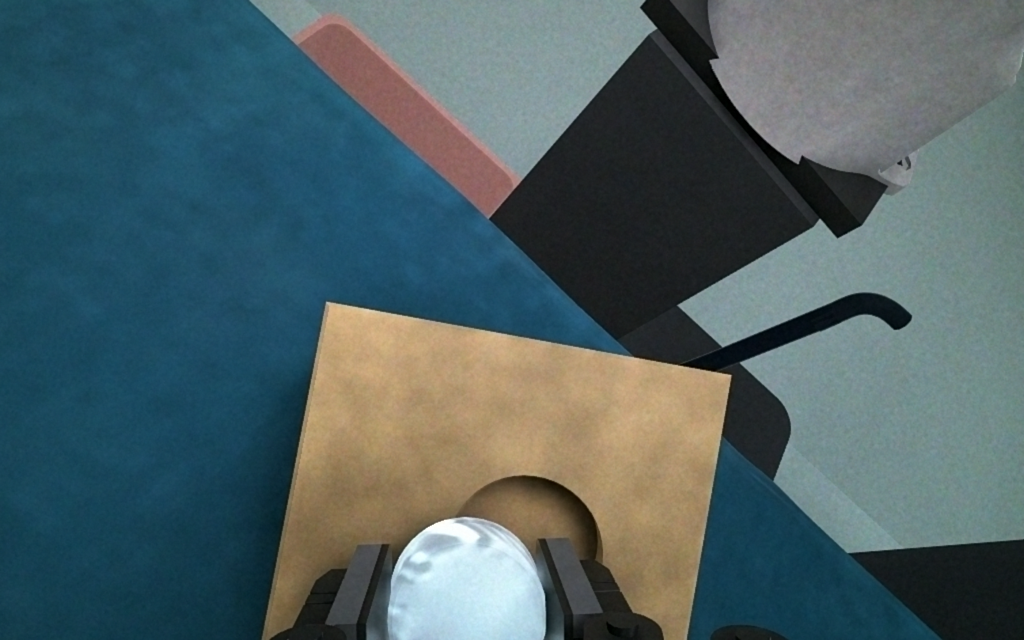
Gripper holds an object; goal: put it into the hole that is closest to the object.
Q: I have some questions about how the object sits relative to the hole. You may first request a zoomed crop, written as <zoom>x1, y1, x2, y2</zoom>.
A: <zoom>200, 170, 670, 640</zoom>
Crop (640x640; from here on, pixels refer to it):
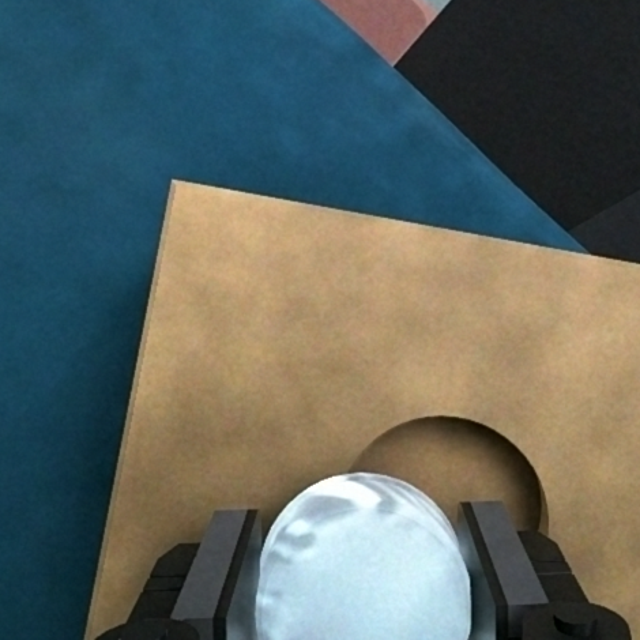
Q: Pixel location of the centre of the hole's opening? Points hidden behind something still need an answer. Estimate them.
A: (442, 522)
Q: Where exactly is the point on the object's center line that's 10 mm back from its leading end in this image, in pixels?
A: (361, 596)
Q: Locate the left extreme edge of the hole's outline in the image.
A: (335, 515)
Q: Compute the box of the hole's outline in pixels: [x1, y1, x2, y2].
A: [335, 415, 548, 630]
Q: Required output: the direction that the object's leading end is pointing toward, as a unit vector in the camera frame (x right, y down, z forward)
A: [-0.06, 0.04, 1.00]
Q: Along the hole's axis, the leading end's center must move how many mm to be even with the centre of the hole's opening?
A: 14.8 mm
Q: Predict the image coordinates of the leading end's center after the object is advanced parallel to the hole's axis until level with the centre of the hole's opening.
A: (367, 542)
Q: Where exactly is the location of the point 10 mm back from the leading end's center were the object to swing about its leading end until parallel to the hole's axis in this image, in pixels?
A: (357, 597)
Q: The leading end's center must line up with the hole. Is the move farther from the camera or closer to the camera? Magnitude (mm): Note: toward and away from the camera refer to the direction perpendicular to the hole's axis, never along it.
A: 4.3 mm closer
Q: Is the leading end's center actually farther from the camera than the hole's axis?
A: yes
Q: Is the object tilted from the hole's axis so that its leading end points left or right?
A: left
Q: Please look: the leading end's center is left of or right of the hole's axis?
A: left
